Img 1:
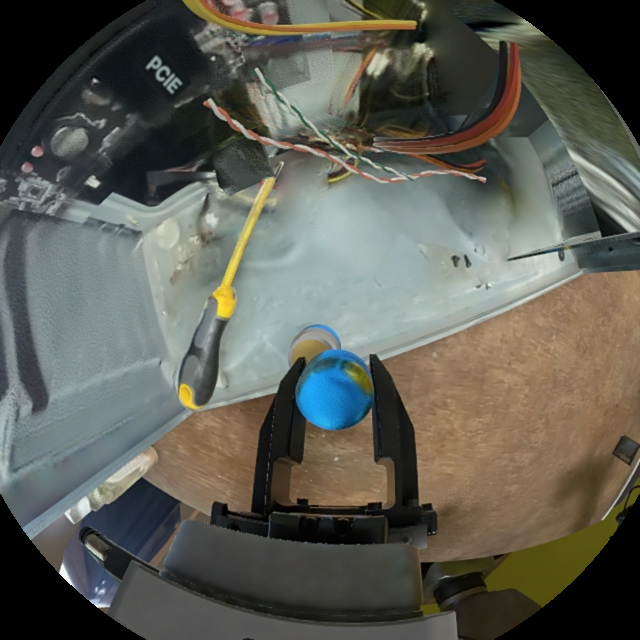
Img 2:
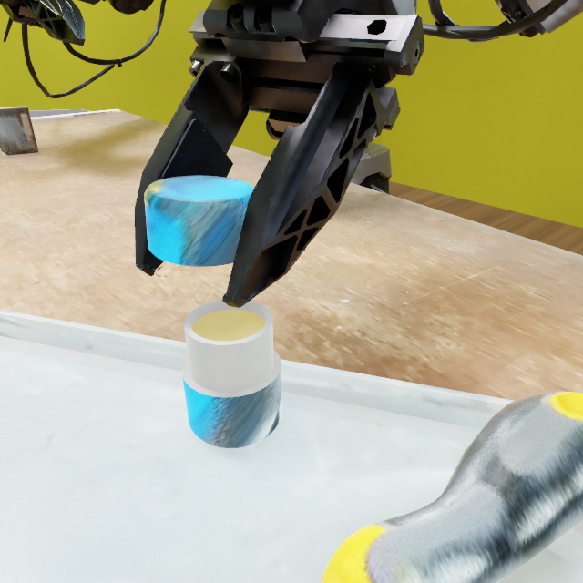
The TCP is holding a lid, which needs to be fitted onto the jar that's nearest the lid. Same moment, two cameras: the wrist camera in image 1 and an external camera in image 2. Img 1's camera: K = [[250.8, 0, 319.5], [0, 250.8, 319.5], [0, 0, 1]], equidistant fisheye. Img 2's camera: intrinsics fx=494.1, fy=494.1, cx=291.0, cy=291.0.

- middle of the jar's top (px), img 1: [311, 359]
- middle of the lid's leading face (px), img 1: [336, 381]
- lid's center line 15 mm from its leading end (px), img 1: [334, 395]
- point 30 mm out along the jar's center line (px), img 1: [303, 376]
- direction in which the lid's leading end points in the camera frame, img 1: [0.12, -0.15, 0.98]
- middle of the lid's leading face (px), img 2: [203, 246]
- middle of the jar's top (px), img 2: [228, 320]
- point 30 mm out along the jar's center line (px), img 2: [221, 227]
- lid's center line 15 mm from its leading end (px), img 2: [202, 199]
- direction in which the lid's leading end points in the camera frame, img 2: [-0.05, 0.90, 0.44]
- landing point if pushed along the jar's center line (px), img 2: [208, 299]
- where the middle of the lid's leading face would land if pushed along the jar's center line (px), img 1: [337, 370]

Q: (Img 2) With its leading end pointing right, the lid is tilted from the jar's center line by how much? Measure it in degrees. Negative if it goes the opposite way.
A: -4

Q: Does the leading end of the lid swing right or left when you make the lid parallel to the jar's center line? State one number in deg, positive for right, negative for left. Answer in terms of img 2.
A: 4

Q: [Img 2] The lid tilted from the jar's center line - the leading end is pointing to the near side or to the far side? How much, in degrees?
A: near side, 1 degree

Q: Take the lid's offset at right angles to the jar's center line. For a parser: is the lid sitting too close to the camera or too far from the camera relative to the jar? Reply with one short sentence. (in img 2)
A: It is too far from the camera.

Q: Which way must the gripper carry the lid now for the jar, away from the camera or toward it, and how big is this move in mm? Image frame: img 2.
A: Toward the camera, 15 mm.

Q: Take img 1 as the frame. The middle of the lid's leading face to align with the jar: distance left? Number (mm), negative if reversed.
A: 15

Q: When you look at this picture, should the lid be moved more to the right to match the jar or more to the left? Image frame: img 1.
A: left

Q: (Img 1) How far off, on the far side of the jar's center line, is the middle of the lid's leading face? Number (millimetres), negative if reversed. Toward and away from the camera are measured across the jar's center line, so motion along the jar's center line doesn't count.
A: 2
